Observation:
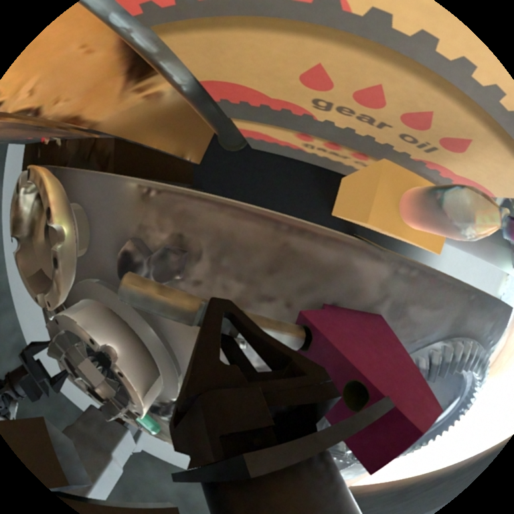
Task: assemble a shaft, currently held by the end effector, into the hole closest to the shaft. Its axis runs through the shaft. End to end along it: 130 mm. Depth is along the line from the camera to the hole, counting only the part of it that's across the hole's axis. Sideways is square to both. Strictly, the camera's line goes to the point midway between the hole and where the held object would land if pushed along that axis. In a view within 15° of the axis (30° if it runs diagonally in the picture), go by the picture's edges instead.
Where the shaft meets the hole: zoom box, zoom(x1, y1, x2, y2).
zoom(190, 270, 350, 430)
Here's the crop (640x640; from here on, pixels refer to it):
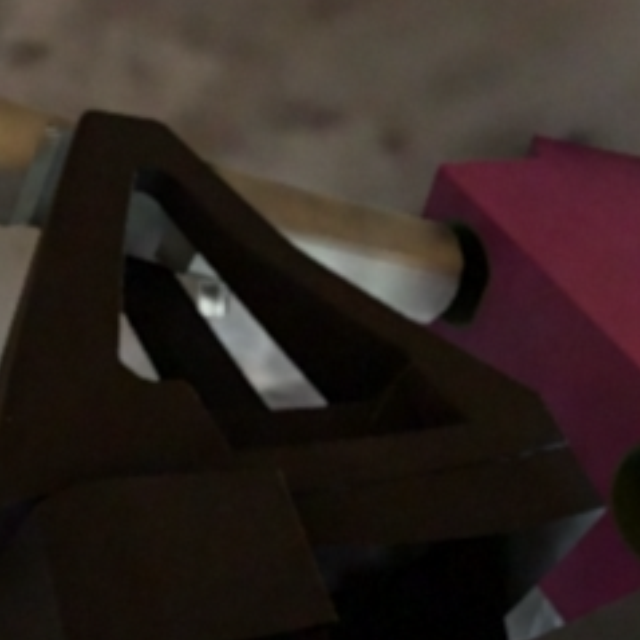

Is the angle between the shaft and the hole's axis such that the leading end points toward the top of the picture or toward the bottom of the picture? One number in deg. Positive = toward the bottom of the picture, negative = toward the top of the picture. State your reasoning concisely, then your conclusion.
Leading end at (434,274)
50 mm back along its center line: (193,218)
If it were straight, that would be at (185,294)
The difference has a component of 76.4 px toward the top of the picture
At about 5.85 px/mm, that's 76.4 / 5.85 = 13.1 mm
Its back end leans asin(13.1 / 50) = 15° that way, so its leading end points toward the bottom of the picture
So: 15

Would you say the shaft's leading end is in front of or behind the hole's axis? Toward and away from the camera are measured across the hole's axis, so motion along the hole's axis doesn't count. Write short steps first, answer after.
Leading end at (434,274), hole at (455,274)
Gap along the axis ≈ 3.6 mm
Pushed straight in, it lands at (449,272)
Its miss has a component of 6.1 px away from the viewer
Scale that way ≈ 3.04 px/mm
Offset = 6.1 / 3.04 = 2.0 mm
So: behind
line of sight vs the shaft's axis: 55 degrees
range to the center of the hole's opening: 17.0 cm
